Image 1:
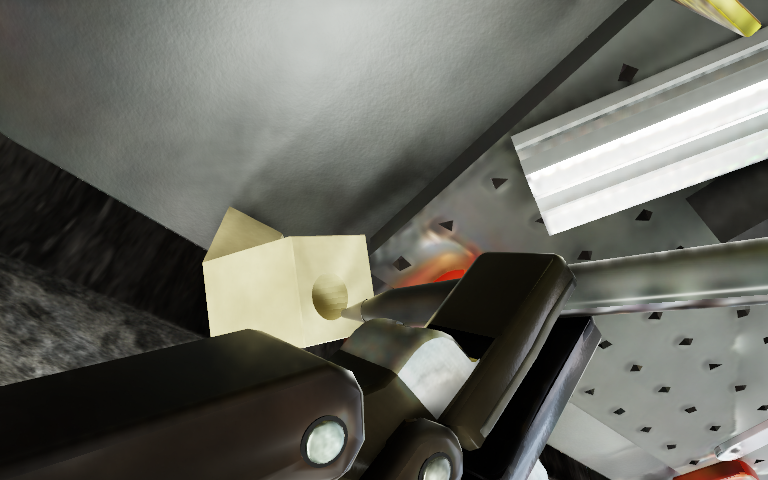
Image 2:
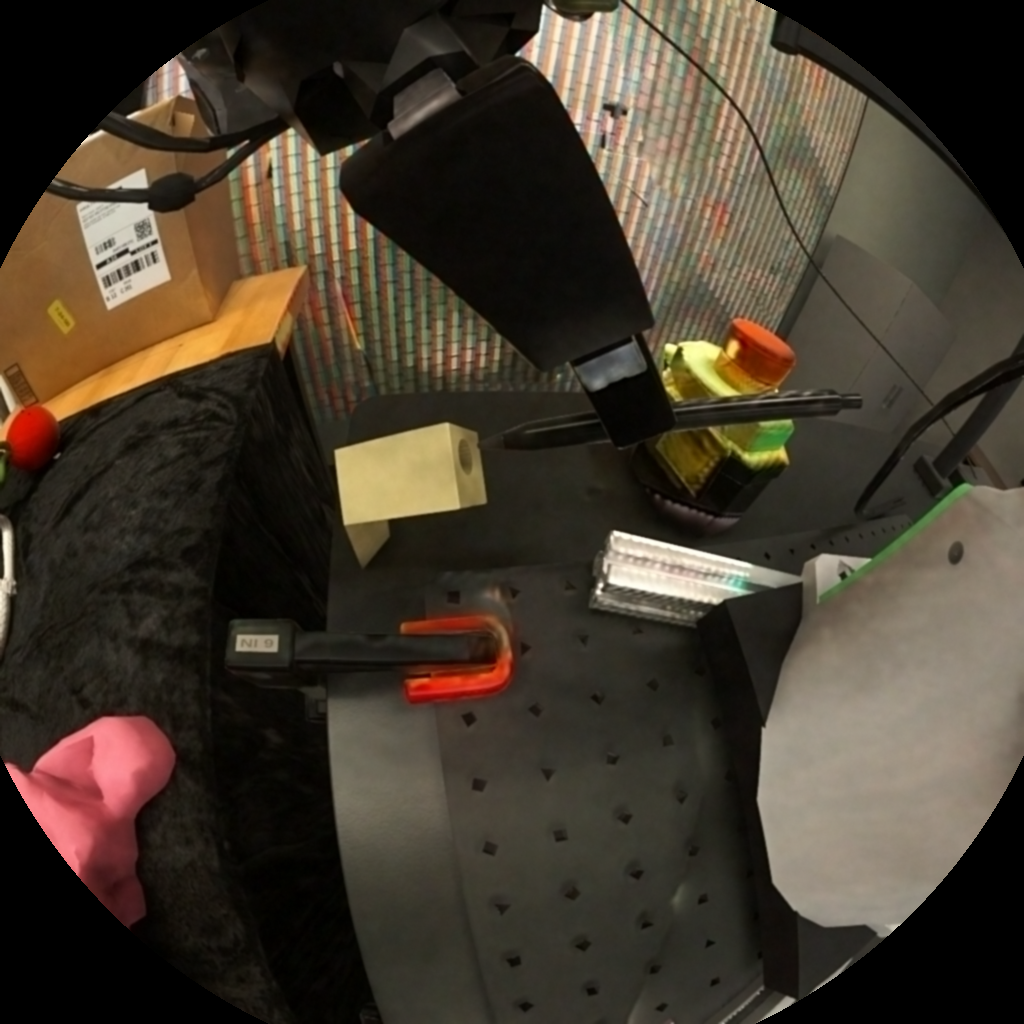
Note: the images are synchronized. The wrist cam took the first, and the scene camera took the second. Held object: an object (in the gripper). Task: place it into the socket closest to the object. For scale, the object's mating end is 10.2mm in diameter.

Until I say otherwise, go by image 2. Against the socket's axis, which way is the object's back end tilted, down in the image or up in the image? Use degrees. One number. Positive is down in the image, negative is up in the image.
0

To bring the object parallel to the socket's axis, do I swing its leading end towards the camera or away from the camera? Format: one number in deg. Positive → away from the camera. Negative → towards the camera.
-1

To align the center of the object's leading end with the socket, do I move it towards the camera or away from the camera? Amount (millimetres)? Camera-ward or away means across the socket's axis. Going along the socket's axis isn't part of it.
5.0 mm away

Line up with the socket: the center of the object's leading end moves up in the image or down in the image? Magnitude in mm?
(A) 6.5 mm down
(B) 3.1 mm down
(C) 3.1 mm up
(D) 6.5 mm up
B

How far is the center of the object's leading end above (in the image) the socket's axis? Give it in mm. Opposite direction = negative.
3.1
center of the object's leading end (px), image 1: (343, 313)
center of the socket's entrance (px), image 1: (330, 296)
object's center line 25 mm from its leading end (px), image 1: (413, 306)
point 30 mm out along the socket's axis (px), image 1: (409, 284)
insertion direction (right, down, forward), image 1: [-0.73, 0.18, 0.66]
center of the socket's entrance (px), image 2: (465, 456)
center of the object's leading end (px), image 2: (478, 445)
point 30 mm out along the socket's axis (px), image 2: (545, 443)
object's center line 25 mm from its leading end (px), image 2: (547, 434)
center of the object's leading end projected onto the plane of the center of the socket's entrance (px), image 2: (459, 449)
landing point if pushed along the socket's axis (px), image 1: (326, 315)

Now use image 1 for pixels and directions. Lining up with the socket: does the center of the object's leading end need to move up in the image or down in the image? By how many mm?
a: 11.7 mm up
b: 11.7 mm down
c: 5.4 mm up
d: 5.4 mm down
c

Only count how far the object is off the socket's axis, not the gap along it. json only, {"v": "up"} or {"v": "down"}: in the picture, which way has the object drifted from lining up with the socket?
{"v": "down"}

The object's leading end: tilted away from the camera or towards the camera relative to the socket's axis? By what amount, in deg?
0°
